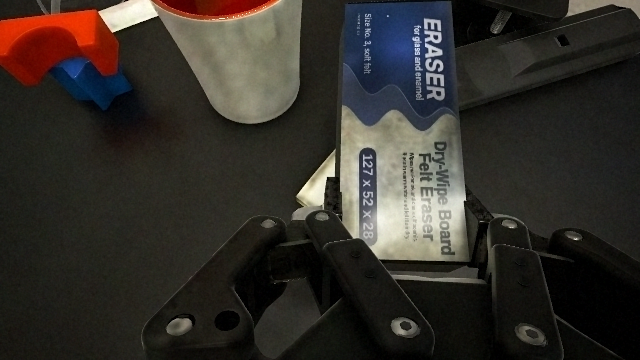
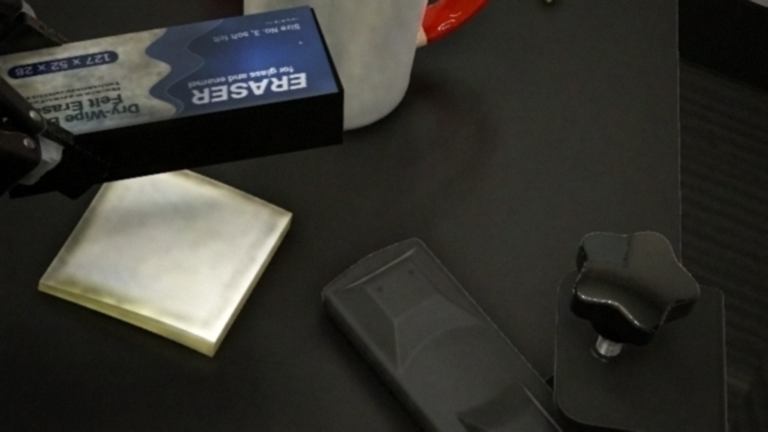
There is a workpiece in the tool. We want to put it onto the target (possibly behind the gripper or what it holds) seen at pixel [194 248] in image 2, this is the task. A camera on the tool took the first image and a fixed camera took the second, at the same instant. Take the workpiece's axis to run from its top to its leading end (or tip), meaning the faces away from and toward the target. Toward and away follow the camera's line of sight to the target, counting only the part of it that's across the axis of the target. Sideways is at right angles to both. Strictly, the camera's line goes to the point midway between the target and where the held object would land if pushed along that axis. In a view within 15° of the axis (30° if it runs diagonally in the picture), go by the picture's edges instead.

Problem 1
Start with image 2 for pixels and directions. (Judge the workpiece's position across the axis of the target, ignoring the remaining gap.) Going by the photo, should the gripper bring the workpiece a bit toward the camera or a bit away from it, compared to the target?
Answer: A bit toward the camera, 5.3 mm.
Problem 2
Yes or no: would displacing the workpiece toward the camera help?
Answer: Yes
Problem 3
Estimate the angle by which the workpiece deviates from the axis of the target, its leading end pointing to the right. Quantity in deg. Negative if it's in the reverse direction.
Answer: +6
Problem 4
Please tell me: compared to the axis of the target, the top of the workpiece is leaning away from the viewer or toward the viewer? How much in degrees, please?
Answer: Away, 3 degrees
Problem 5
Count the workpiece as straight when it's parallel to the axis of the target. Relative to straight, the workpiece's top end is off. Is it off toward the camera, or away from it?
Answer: away
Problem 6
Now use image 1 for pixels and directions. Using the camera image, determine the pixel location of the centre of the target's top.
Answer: [382, 173]
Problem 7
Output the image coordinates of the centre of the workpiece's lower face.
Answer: [388, 143]
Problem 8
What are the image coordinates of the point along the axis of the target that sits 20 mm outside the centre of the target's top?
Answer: [387, 161]
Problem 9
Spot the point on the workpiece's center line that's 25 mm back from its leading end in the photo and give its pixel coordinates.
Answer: [394, 121]
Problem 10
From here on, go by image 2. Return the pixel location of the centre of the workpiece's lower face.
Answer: [166, 124]
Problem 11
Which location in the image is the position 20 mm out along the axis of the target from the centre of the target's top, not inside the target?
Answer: [196, 216]
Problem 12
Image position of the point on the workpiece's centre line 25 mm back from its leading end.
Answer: [161, 76]
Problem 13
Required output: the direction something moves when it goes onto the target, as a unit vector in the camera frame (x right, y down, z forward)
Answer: [-0.10, 0.66, 0.75]
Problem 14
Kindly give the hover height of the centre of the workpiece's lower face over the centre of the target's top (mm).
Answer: 66.6 mm
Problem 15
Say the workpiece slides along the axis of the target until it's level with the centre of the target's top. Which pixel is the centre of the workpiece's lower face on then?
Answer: [160, 236]
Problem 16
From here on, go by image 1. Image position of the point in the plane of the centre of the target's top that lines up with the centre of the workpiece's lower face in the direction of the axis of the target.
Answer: [370, 189]
